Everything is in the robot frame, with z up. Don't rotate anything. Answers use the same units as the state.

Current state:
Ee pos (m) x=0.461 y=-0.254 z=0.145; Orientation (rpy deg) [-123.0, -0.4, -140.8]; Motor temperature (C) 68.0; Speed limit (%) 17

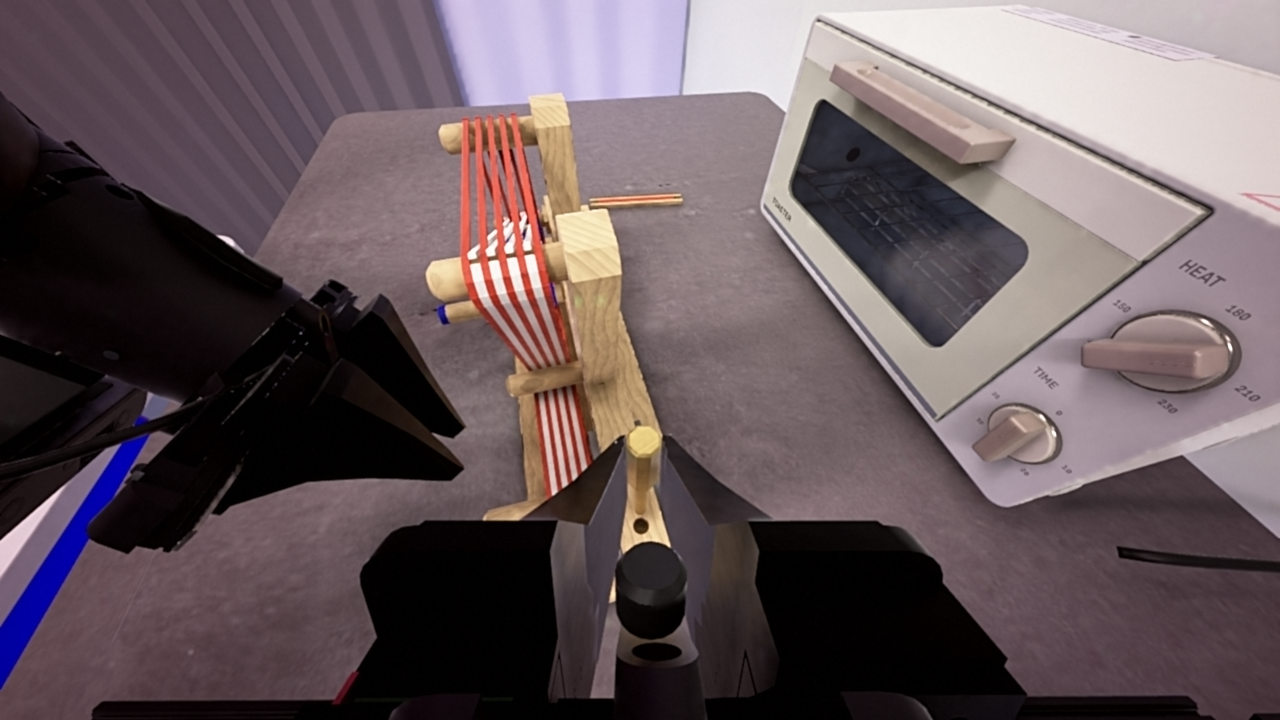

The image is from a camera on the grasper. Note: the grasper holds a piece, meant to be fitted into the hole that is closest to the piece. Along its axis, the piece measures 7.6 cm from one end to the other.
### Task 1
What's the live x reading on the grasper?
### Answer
0.461 m

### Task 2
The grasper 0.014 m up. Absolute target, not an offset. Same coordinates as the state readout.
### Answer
x=0.461 y=-0.254 z=0.159
